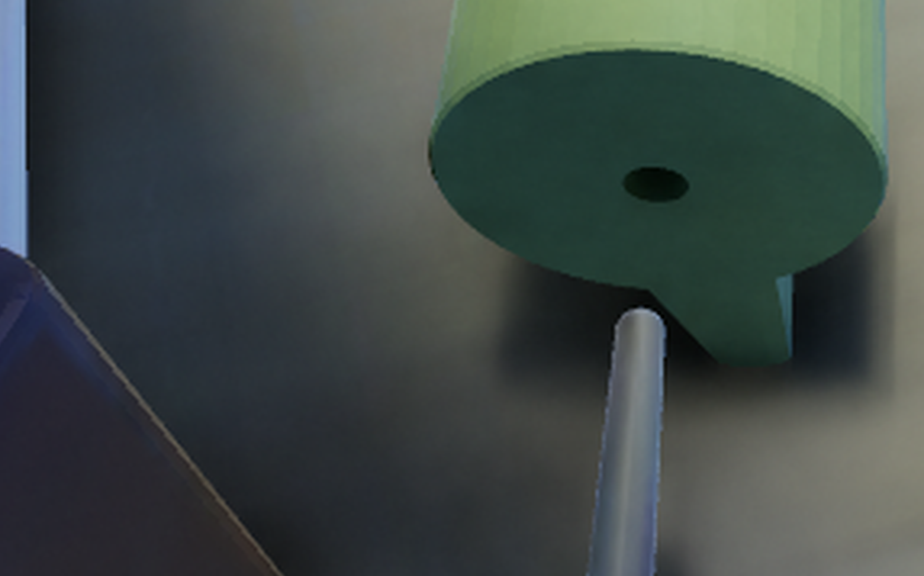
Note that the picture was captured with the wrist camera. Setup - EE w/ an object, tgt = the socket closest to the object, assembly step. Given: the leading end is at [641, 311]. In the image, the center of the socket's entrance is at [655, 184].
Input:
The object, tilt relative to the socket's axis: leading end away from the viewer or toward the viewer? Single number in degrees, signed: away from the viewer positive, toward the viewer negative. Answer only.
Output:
-2
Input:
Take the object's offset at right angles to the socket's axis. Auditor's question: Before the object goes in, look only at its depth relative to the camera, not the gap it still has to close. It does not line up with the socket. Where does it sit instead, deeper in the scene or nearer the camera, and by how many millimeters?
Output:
Nearer the camera, 9.3 mm
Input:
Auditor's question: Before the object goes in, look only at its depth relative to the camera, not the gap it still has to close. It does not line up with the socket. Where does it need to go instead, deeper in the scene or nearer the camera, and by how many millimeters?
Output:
Deeper in the scene, 9.3 mm
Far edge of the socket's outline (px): [654, 202]
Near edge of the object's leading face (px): [642, 301]
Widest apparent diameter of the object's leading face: 48 px
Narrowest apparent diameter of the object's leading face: 21 px
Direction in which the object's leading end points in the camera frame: [0.07, -0.86, 0.50]
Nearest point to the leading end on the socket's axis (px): [641, 359]
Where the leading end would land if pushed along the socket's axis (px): [657, 129]
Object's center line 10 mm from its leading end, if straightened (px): [632, 425]
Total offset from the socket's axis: 9.3 mm
